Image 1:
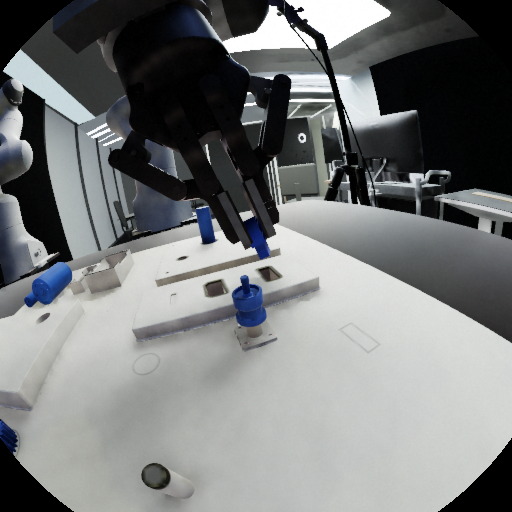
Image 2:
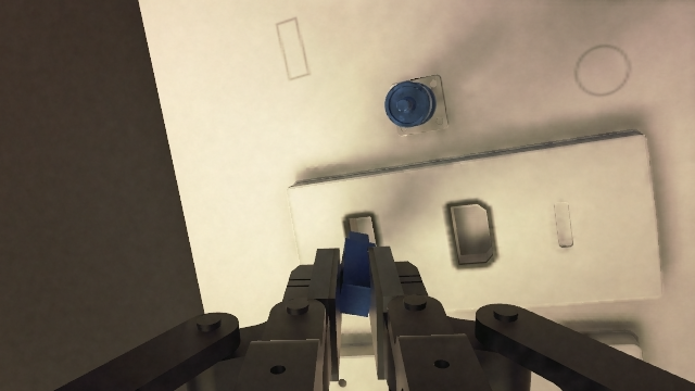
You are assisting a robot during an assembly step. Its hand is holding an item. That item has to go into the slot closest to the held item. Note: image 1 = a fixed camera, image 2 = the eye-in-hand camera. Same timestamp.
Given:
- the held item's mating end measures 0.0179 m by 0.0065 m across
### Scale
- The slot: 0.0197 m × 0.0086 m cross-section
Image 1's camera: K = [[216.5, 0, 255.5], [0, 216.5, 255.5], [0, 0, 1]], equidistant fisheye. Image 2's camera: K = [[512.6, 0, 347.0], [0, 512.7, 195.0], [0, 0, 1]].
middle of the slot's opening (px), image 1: (268,273)
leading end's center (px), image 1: (265,254)
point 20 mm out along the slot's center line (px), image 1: (264,245)
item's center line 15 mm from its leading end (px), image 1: (255,233)
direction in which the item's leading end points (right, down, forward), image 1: [0.43, 0.89, 0.17]
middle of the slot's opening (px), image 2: (364,245)
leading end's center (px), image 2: (354,256)
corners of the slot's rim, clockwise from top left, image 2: (348,219), (371,217), (380,271), (356,273)
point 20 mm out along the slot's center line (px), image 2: (349,261)
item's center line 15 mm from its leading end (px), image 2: (355,280)
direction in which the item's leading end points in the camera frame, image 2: [0.00, -0.35, 0.94]
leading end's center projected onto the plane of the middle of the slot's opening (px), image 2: (364,246)
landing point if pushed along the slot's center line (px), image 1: (268,273)
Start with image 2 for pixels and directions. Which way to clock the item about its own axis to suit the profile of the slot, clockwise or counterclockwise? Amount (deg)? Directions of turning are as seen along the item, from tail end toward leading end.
20° counterclockwise
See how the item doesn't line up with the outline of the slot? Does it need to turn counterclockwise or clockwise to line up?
counterclockwise
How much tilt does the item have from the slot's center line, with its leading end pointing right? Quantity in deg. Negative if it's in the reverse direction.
-15
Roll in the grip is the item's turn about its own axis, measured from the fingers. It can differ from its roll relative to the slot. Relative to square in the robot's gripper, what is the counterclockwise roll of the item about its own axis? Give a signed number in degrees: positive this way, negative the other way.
-11
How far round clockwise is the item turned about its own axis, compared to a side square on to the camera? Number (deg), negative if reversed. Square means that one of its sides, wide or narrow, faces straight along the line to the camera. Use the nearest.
11
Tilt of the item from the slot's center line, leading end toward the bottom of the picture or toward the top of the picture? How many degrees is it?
11° up
